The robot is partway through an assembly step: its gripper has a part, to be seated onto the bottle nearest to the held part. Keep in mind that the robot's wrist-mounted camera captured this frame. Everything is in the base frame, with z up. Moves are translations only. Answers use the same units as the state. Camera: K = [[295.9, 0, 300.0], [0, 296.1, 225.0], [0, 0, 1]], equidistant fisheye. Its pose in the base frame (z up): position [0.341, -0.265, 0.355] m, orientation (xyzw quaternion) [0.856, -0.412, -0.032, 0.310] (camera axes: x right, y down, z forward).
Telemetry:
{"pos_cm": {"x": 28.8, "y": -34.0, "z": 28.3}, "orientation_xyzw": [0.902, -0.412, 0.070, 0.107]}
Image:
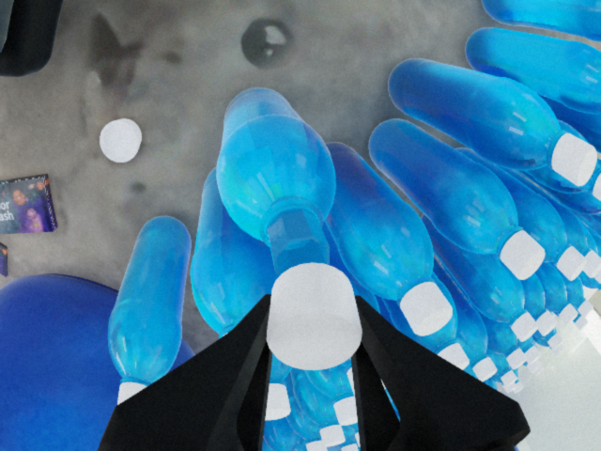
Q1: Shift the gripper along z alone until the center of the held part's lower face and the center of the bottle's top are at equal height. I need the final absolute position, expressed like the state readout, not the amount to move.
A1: {"x": 28.8, "y": -34.0, "z": 26.5}
